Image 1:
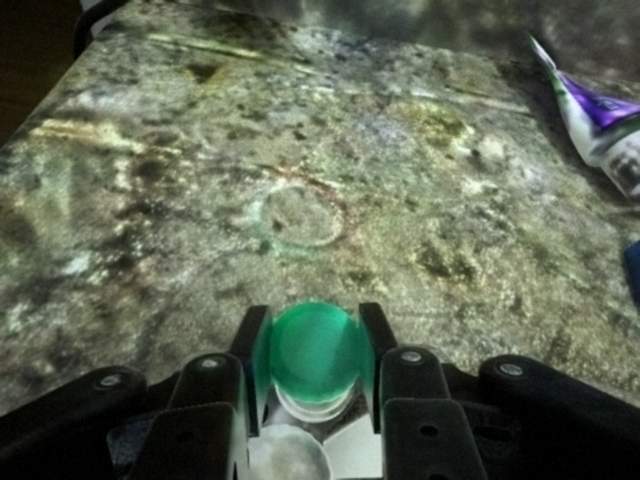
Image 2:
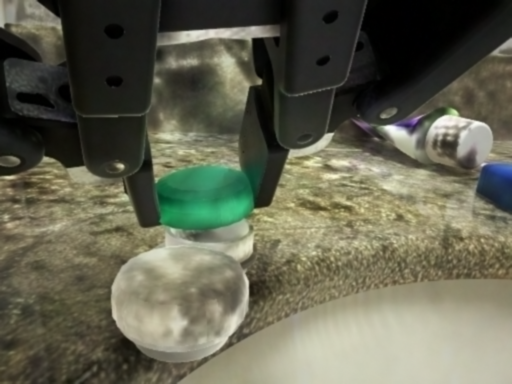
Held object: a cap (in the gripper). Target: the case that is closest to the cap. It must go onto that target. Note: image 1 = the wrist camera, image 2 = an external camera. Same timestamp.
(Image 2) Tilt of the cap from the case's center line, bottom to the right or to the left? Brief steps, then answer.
Bottom at [204, 207]
10 mm back along its center line: [201, 178]
If it were straight, that would be at [204, 177]
The difference has a component of 2.8 px to the left
At about 3.27 px/mm, that's 2.8 / 3.27 = 0.9 mm
Its rear end leans asin(0.9 / 10) = 5° that way, so its bottom points to the right
Answer: Right

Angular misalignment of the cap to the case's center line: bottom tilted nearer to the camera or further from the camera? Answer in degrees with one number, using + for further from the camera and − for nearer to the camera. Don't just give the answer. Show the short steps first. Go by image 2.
If it were straight, the cap would be seen about 70° from end-on
It's seen about 66° from end-on
Its rear end leans 70 - 66 = 4° nearer to the camera, so its bottom points further from the camera
Answer: +4

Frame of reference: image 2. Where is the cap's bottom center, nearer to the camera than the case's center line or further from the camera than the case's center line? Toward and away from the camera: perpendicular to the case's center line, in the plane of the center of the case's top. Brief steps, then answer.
Image 2: bottom at [204, 207], case at [210, 226]
Image 1: bottom at [314, 353], case at [316, 374]
Let g be the gap along the axis, d the offset away from image 2's camera, and s the offset to the right in image 2
s ≈ -1.8 mm
In image 2 it looks 5.9 mm out along the axis: 0.93 g + 0.38 d = 5.9
In image 1 it looks 5.9 mm out along the axis: 0.29 g + 0.93 d + 0.22 s = 5.9
Solving: g = 4.1 mm, d = 5.5 mm
Answer: Further
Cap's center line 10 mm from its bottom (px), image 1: [314, 344]
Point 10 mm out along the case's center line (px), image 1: [319, 365]
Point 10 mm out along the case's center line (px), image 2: [210, 195]
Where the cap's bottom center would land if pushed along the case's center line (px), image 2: [204, 219]
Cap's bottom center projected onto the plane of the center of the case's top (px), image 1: [313, 357]

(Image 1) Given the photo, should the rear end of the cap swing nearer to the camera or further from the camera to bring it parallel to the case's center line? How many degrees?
Further, 5 degrees

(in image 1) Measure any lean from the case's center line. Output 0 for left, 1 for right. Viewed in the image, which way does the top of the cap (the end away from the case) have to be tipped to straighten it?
1

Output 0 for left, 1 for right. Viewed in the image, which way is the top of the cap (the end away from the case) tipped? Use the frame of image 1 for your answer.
0
